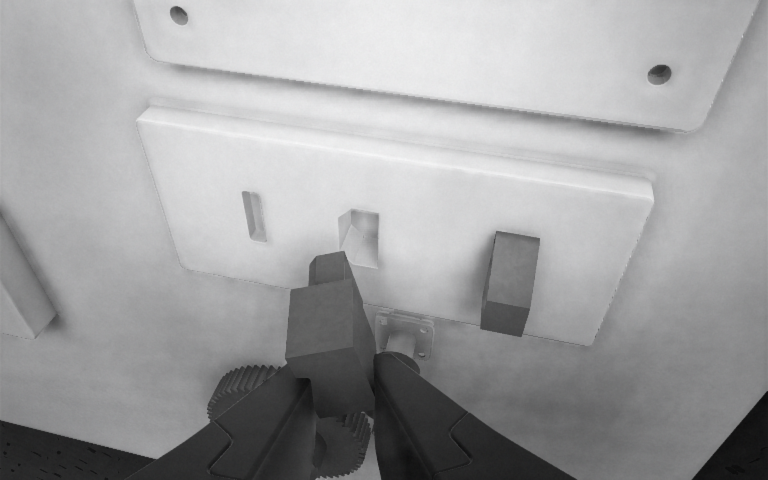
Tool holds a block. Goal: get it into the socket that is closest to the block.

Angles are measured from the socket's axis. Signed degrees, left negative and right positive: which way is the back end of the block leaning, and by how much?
+16°
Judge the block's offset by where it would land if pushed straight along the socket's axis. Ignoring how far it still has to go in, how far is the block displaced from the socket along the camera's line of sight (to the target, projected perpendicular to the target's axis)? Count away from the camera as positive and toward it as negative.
-6.0 mm
